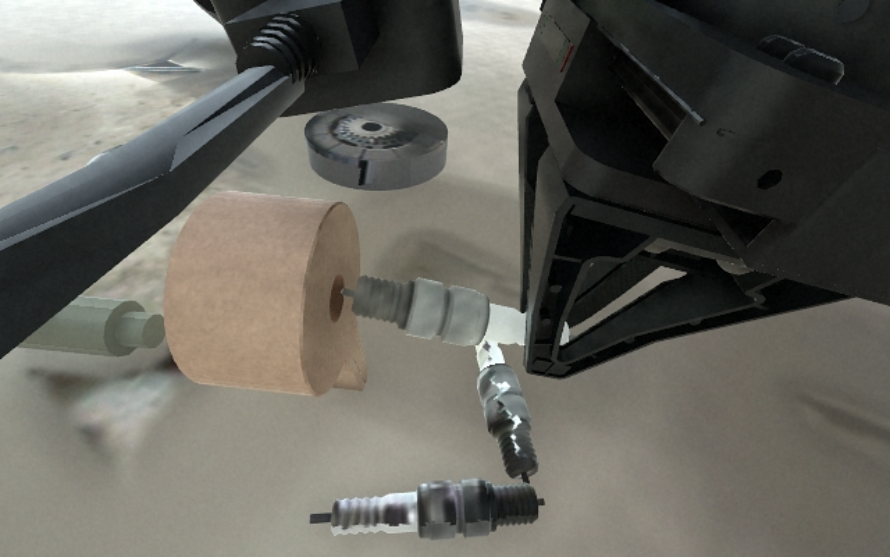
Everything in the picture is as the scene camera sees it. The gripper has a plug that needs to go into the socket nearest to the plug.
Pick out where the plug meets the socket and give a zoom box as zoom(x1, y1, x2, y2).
zoom(300, 180, 490, 370)
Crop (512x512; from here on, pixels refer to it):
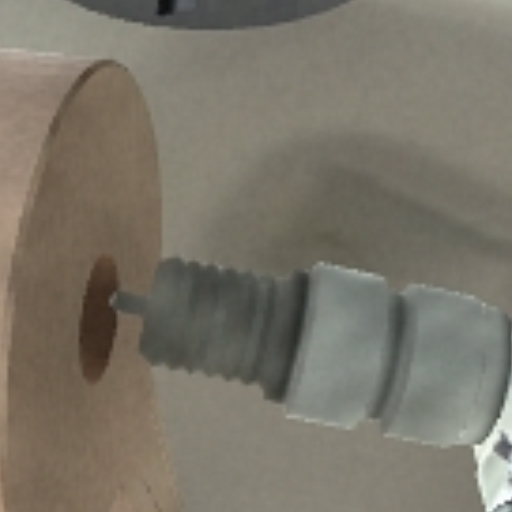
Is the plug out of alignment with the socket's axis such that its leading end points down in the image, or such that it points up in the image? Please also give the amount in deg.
6.0 deg up
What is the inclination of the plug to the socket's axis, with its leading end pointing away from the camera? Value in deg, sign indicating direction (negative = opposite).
-11.9
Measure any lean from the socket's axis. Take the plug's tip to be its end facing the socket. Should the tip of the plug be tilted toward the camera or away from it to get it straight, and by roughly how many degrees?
Away from the camera, 11.9°
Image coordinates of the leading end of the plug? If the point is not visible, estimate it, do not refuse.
(110, 299)
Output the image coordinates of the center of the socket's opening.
(100, 318)
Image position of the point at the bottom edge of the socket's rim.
(92, 386)
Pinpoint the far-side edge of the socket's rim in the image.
(117, 319)
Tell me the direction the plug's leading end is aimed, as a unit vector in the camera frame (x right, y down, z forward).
[-0.96, -0.21, -0.18]
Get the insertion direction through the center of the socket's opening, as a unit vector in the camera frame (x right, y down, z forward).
[-0.99, -0.10, 0.02]
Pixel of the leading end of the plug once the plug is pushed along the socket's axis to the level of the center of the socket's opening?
(100, 298)
